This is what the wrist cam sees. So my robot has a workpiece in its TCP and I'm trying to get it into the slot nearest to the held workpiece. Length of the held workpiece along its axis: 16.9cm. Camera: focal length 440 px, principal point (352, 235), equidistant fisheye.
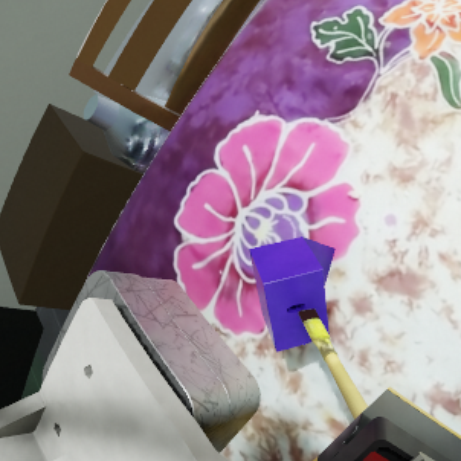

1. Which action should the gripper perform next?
Move the workpiece 4 mm left and 1 mm closer to the camera. Then slide it straight in.
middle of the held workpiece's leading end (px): (306, 311)
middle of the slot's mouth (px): (296, 308)
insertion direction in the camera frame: [-0.38, -0.44, 0.81]
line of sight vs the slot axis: 39 degrees
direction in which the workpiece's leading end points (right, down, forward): [-0.37, -0.42, 0.82]
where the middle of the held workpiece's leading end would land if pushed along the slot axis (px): (304, 306)
